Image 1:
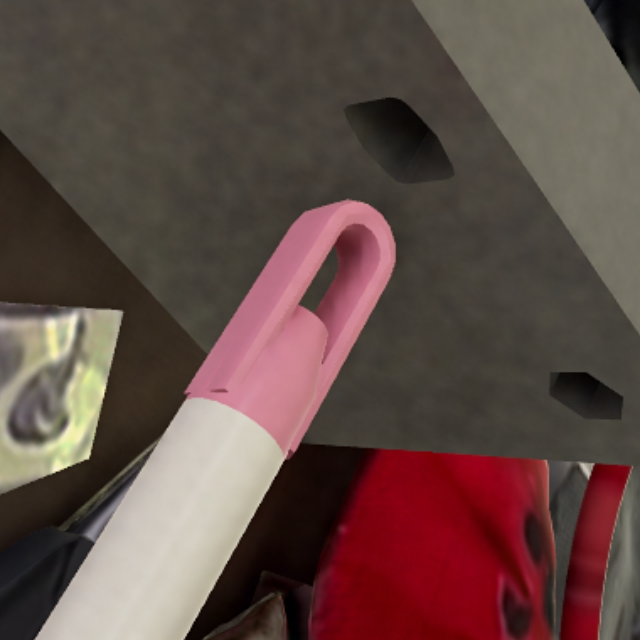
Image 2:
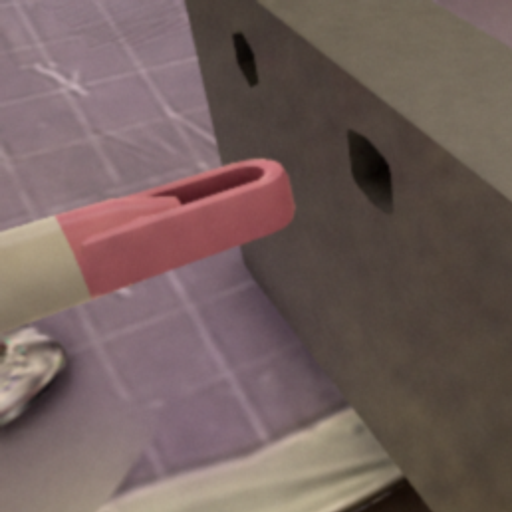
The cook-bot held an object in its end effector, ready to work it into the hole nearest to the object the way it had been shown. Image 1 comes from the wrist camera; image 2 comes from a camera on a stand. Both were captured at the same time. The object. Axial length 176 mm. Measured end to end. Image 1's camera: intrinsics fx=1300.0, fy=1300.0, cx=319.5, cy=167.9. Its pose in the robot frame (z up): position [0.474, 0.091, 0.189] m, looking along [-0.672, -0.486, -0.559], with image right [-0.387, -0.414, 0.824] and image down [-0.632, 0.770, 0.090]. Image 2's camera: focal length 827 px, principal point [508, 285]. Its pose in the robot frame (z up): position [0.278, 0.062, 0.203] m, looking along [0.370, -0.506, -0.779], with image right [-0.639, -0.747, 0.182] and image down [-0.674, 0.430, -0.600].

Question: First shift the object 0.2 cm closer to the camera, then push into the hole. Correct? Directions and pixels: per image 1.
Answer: Not yet. That move goes the wrong way. Move the object 0.2 cm farther from the camera. Then guide it straight in.
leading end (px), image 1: [361, 216]
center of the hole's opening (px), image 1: [399, 142]
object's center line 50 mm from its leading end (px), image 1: [152, 568]
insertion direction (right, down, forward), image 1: [0.45, -0.70, 0.55]
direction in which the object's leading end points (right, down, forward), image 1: [0.45, -0.71, 0.54]
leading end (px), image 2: [288, 185]
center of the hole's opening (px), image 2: [370, 172]
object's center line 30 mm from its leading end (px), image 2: [94, 250]
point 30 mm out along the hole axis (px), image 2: [196, 230]
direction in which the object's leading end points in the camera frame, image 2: [0.80, -0.37, 0.47]
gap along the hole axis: 1.4 cm
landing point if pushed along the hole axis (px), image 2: [367, 160]
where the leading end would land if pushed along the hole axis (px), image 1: [408, 137]
